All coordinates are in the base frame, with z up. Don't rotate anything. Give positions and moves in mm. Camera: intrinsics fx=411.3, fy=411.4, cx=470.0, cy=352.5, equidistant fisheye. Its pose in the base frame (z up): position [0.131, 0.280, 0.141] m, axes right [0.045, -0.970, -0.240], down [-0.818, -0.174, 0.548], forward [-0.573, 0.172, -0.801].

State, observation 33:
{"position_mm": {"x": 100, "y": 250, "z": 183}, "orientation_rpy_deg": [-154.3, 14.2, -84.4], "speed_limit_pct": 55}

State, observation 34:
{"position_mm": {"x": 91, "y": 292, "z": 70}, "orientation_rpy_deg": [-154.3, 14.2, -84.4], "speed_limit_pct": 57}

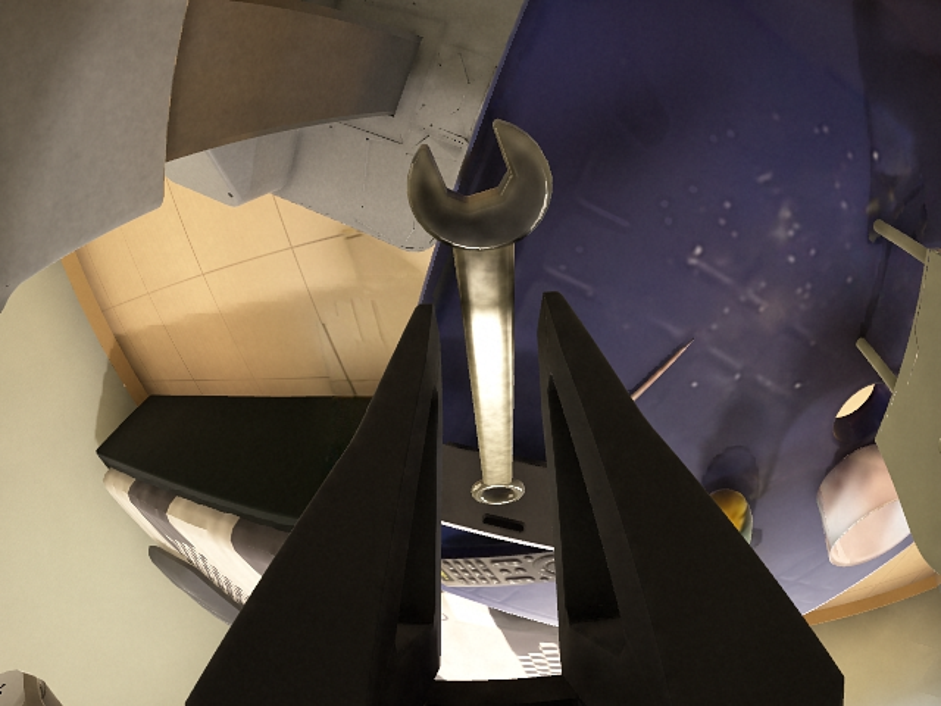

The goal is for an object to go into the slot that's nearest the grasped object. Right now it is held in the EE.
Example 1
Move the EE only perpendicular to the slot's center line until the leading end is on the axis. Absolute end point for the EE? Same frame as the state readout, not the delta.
{"x": 89, "y": 289, "z": 74}
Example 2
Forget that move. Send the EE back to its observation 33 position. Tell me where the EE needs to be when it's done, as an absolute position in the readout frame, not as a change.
{"x": 100, "y": 250, "z": 183}
